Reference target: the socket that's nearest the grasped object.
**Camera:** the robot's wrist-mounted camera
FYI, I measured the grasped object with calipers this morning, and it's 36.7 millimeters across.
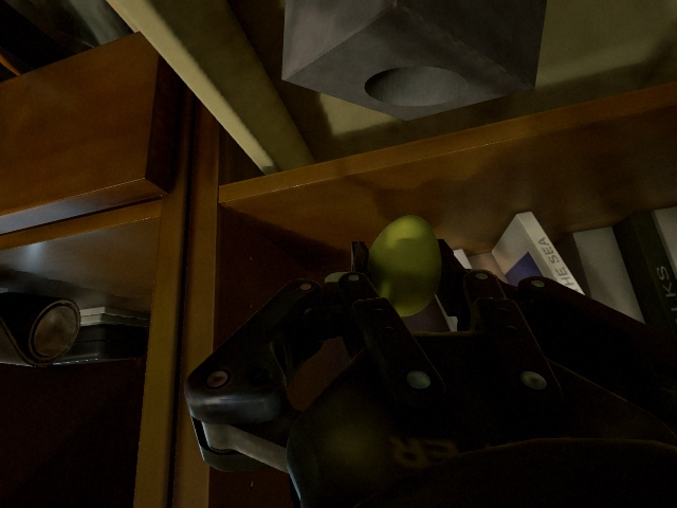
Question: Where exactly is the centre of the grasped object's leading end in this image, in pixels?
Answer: (414, 217)
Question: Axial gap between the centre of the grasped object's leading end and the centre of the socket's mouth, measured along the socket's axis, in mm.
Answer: 49.6 mm
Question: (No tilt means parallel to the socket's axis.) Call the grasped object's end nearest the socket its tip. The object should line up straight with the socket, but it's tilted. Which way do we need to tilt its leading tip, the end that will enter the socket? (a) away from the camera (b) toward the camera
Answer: a
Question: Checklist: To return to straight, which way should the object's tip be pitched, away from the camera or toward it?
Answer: The tip should be pitched 30° away from the camera.
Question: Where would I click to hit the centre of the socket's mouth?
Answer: (414, 89)
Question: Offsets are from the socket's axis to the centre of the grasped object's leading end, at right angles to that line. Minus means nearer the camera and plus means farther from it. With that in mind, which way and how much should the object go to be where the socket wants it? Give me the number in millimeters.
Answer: -7.5 mm
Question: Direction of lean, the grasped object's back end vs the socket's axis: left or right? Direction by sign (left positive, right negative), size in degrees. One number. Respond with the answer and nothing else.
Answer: +6
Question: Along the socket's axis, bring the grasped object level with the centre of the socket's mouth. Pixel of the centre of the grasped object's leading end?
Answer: (426, 96)
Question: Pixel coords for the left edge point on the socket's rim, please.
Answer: (364, 89)
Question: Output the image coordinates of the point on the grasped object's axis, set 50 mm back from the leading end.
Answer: (394, 300)
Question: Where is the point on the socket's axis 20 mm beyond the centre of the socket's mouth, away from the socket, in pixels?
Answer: (409, 141)
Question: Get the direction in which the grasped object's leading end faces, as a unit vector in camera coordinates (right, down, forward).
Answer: [0.07, -0.80, -0.60]
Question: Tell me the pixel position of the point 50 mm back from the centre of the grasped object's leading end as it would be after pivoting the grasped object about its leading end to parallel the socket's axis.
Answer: (403, 329)
